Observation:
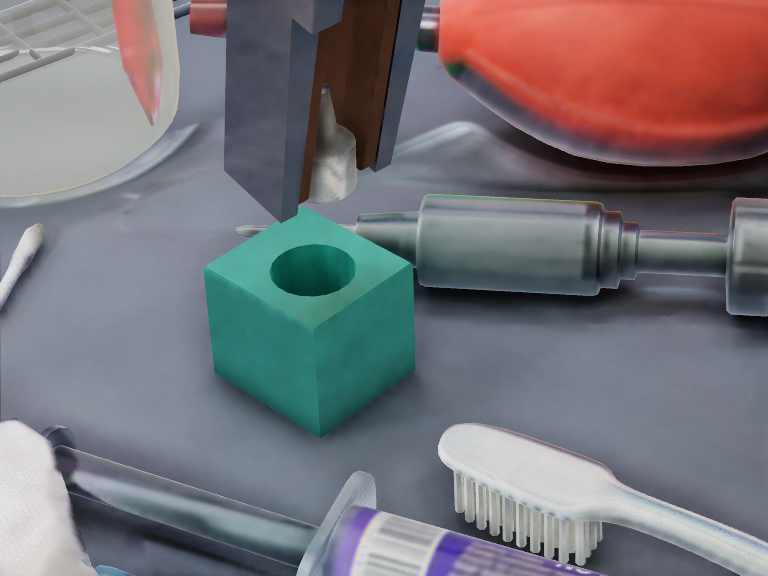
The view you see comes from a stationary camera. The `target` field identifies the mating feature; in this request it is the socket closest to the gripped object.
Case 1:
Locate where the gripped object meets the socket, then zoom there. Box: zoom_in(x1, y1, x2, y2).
zoom_in(170, 110, 450, 390)
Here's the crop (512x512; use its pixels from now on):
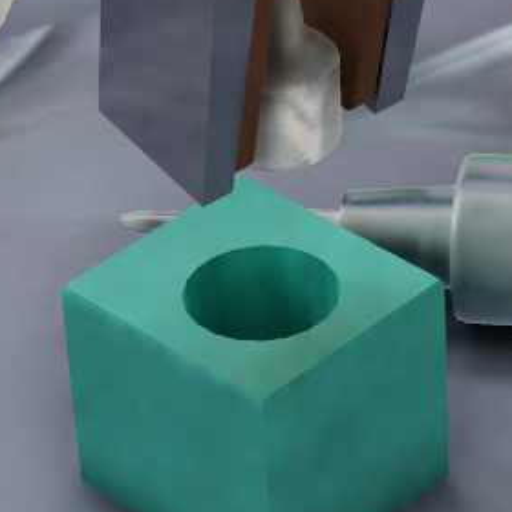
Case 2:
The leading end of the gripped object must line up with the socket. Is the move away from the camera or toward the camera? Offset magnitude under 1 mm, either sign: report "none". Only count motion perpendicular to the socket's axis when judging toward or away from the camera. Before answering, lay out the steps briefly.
Leading end at (275, 133), socket at (261, 292)
Gap along the axis ≈ 22.2 mm
Pushed straight in, it lands at (285, 313)
Its miss has a component of 22.3 px toward the camera
Scale that way ≈ 5.9 px/mm
Offset = 22.3 / 5.9 = 3.8 mm
So: away
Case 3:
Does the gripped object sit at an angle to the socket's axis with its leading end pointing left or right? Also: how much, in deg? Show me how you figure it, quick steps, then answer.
Leading end at (275, 133)
10 mm back along its center line: (271, 47)
If it were straight, that would be at (270, 48)
The difference has a component of 1.8 px right
At about 10.39 px/mm, that's 1.8 / 10.39 = 0.2 mm
Its top leans asin(0.2 / 10) = 1° that way, so its leading end points left
So: left, 1°
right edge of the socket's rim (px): (340, 287)
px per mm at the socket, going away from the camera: 5.9
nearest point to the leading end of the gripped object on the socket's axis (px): (249, 113)
